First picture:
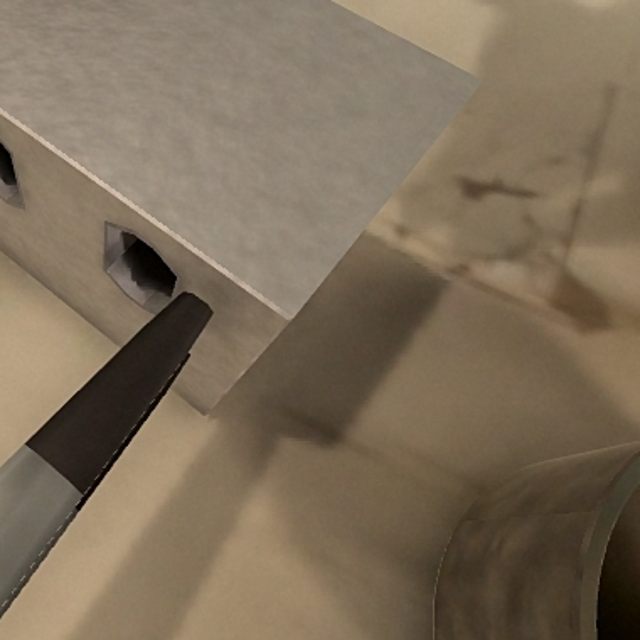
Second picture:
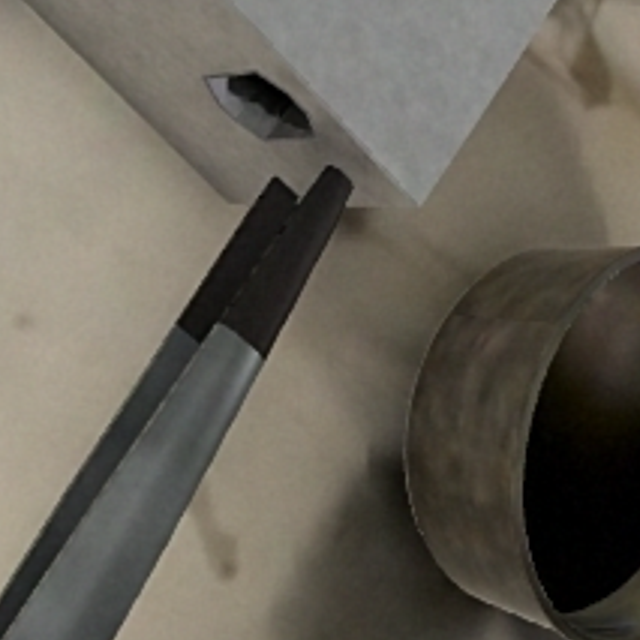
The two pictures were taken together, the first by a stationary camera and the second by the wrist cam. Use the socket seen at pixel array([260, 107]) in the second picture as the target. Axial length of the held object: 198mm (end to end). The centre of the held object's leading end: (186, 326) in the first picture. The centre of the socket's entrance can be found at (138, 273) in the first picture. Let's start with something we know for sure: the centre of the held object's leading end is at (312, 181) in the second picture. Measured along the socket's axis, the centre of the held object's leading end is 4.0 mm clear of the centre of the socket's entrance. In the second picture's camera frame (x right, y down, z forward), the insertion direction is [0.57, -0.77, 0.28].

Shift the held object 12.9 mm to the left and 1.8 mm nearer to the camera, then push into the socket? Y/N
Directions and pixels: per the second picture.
No. Tilt the held object's back end 4.7° to the left and 6.4° further from the camera, pivoting on its leading end. Then make that move, and guide it straight in.
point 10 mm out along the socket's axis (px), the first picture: (98, 314)
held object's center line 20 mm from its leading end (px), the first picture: (103, 423)
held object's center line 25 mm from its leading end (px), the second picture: (235, 315)
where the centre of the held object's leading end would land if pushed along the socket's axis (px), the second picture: (326, 161)
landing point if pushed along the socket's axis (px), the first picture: (202, 308)
